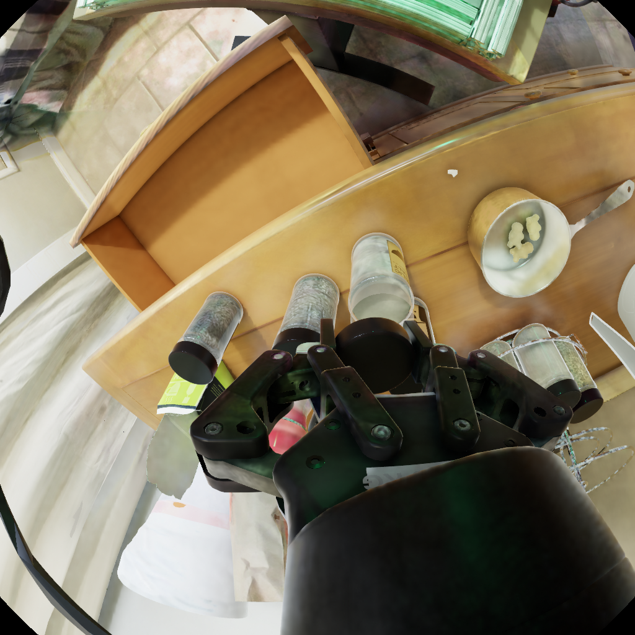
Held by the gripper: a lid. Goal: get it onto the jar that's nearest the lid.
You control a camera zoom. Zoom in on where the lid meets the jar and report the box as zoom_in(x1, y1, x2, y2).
zoom_in(310, 250, 450, 390)
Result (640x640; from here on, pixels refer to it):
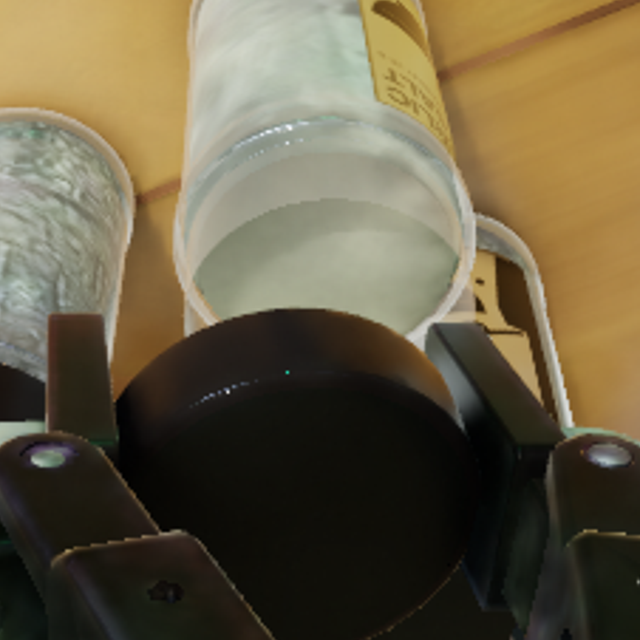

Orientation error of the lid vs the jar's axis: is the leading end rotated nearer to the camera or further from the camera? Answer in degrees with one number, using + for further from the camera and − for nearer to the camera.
6

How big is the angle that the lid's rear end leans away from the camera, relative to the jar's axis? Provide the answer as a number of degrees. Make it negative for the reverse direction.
-6

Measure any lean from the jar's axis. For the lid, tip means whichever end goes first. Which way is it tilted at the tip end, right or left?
left

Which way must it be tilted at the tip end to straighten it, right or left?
right

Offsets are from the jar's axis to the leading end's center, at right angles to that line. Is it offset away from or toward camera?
Away

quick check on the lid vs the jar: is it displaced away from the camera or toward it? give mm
away from the camera, 0.9 mm

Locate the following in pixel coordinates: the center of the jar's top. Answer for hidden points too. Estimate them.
(325, 262)

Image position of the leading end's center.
(278, 462)

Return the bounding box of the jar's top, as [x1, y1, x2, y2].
[196, 152, 453, 360]

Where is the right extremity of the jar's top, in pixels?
(455, 256)

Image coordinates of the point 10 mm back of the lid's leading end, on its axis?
(291, 516)

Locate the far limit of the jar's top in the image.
(328, 361)

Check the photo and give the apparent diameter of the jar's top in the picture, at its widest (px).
258

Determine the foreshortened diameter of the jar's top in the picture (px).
207

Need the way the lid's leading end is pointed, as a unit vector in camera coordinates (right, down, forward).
[0.00, -0.54, 0.84]

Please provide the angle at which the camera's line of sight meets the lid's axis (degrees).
40

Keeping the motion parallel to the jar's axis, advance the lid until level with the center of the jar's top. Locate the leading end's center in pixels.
(276, 269)

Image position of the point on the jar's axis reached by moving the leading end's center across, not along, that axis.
(337, 455)
